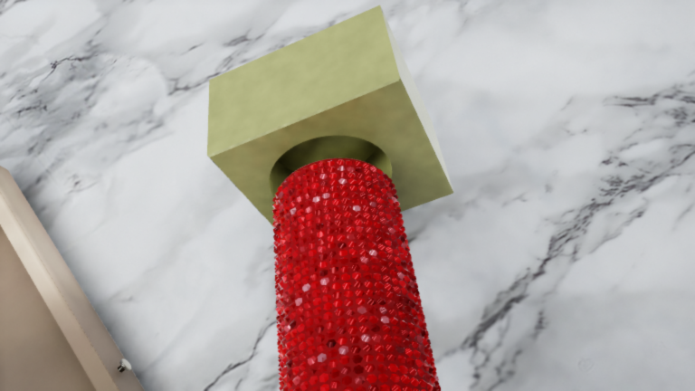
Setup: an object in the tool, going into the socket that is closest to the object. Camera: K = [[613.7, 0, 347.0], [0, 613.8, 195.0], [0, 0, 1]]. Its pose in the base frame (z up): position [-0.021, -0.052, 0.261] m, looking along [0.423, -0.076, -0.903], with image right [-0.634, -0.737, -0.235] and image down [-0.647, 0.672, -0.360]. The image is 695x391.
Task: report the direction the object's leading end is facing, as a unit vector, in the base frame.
[0.83, -0.48, -0.28]
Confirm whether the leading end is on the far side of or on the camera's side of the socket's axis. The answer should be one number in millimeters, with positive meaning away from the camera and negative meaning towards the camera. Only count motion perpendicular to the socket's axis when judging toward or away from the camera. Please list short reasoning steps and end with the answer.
Leading end at [334, 196], socket at [331, 179]
Gap along the axis ≈ 9.3 mm
Pushed straight in, it lands at [331, 175]
Its miss has a component of 4.4 px towards the camera
Scale that way ≈ 2.0 px/mm
Offset = 4.4 / 2.0 = 2.2 mm
=> -2.2
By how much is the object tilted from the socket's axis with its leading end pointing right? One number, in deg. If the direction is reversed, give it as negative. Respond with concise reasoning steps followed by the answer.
Leading end at [334, 196]
50 mm back along its center line: [352, 339]
If it were straight, that would be at [354, 340]
The difference has a component of 2.0 px left
At about 3.75 px/mm, that's 2.0 / 3.75 = 0.5 mm
Its rear end leans asin(0.5 / 50) = 1° that way, so its leading end points right
=> 1
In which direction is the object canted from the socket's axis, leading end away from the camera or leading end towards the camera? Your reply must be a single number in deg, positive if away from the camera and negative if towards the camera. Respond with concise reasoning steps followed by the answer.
If it were straight, the object would be seen about 51° from end-on
It's seen about 50° from end-on
Its rear end leans 51 - 50 = 1° towards the camera, so its leading end points away from the camera
=> 1
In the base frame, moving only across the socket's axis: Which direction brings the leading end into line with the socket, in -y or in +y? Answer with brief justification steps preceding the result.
Move right ≈ -0.2 mm, along [-0.53, -0.83, -0.20]
Move away from the camera ≈ 2.2 mm, along [-0.13, 0.31, -0.94]
y: -0.2 × -0.83 + 2.2 × 0.31 = 0.8 mm
=> +y
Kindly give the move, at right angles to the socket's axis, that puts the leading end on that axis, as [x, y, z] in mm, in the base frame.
[-0.2, 0.9, -2.0]
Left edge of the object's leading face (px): [275, 204]
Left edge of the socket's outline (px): [269, 188]
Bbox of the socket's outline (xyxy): [269, 135, 392, 217]
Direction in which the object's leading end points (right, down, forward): [-0.11, -0.76, 0.64]
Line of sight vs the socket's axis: 49°
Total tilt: 1°
